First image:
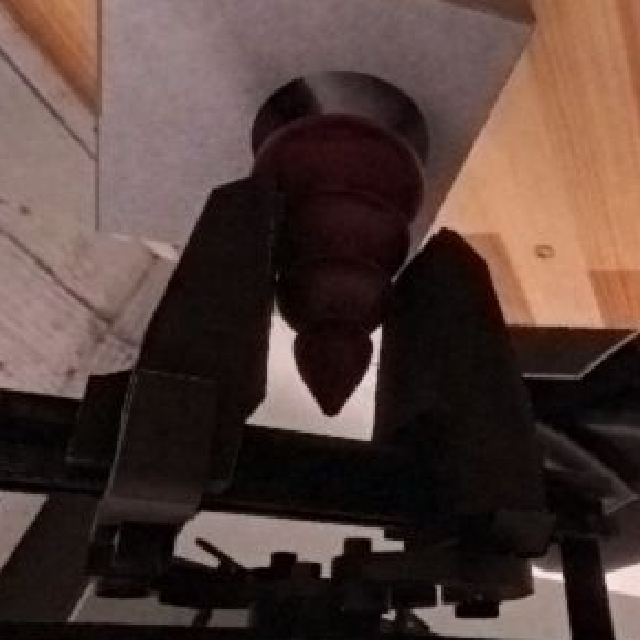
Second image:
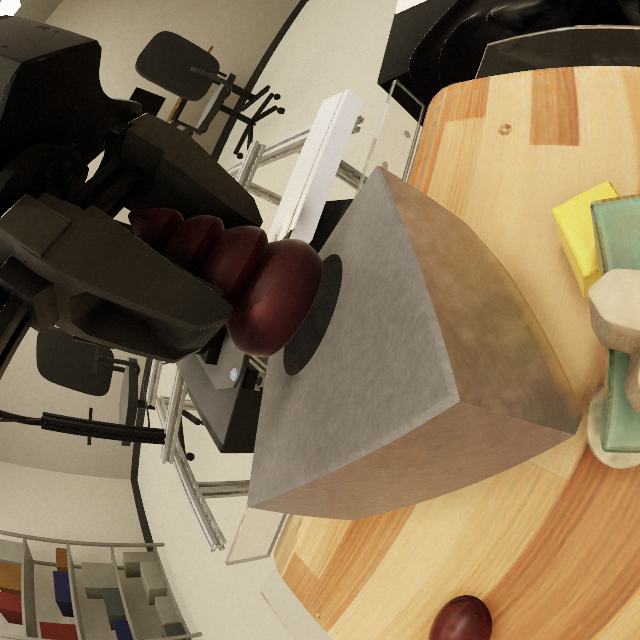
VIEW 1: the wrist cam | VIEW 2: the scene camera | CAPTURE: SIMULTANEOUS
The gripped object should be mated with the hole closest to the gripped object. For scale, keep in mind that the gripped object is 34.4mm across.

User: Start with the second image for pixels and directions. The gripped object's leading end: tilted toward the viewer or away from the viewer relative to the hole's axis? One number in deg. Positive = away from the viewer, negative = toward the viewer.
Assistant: 5
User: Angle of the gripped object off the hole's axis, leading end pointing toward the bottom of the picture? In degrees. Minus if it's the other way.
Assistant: 8
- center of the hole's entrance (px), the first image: [340, 147]
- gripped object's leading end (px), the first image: [338, 161]
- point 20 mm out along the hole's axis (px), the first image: [339, 215]
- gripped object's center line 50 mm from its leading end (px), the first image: [331, 400]
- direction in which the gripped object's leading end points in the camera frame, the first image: [-0.01, -0.82, 0.57]
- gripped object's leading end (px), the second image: [294, 308]
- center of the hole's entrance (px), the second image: [309, 313]
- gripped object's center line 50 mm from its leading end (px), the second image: [136, 218]
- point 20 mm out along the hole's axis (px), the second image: [243, 287]
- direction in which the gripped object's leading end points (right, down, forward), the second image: [0.80, 0.46, 0.39]
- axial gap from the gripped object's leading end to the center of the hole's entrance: 4.6 mm
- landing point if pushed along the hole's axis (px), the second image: [309, 314]
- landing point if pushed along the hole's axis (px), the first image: [338, 146]
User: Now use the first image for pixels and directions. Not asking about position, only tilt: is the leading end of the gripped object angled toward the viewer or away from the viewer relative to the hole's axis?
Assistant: toward
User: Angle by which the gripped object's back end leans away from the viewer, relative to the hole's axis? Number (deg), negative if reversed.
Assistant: 9
